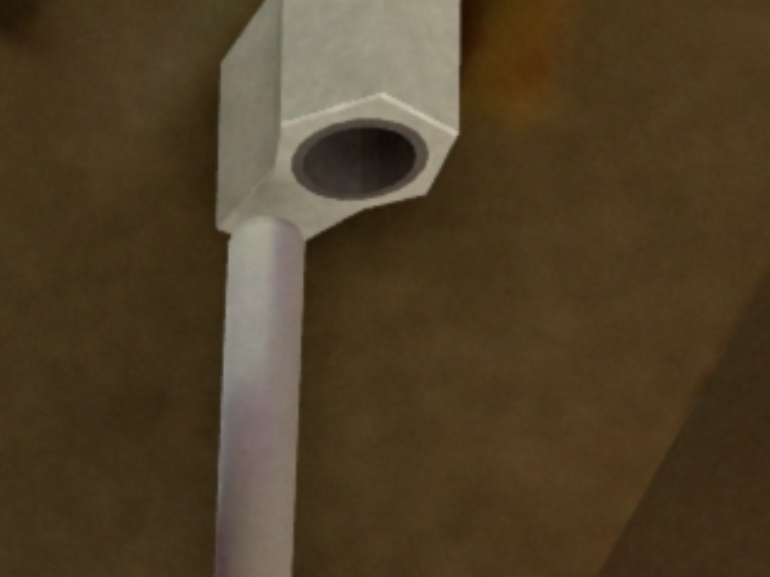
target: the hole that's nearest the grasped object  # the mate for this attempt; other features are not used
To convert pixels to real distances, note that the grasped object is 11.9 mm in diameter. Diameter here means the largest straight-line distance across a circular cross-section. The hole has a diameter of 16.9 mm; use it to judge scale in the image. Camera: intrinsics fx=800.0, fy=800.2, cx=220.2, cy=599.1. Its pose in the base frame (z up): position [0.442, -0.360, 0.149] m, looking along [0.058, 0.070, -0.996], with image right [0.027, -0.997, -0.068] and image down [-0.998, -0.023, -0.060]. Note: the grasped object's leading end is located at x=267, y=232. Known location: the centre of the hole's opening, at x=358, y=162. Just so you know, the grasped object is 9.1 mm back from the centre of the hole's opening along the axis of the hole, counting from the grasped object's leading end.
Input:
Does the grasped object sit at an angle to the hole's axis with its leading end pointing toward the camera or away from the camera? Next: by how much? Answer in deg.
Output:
5° away
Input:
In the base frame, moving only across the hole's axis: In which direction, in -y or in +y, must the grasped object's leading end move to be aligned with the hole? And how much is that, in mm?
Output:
13.7 mm -y
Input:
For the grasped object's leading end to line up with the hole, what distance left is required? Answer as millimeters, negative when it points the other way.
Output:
-13.8
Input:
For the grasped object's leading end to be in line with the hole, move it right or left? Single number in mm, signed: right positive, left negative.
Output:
13.8
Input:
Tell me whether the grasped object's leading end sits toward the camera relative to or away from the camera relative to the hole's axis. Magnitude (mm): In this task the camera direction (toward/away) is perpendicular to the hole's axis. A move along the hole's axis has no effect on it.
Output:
2.8 mm away
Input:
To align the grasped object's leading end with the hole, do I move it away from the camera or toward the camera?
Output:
toward
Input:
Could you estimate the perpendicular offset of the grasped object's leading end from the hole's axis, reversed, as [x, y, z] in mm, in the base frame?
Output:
[0.0, -13.7, 3.3]
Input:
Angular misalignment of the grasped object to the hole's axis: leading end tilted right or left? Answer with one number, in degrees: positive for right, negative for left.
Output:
1
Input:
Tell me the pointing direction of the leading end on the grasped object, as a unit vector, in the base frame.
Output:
[1.00, -0.01, -0.08]
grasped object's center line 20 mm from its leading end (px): x=262, y=353
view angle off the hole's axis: 58°
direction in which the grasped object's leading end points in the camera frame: [0.05, -0.99, 0.14]
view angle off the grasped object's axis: 57°
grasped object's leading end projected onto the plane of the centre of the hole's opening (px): x=268, y=176
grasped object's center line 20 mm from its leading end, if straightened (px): x=264, y=357
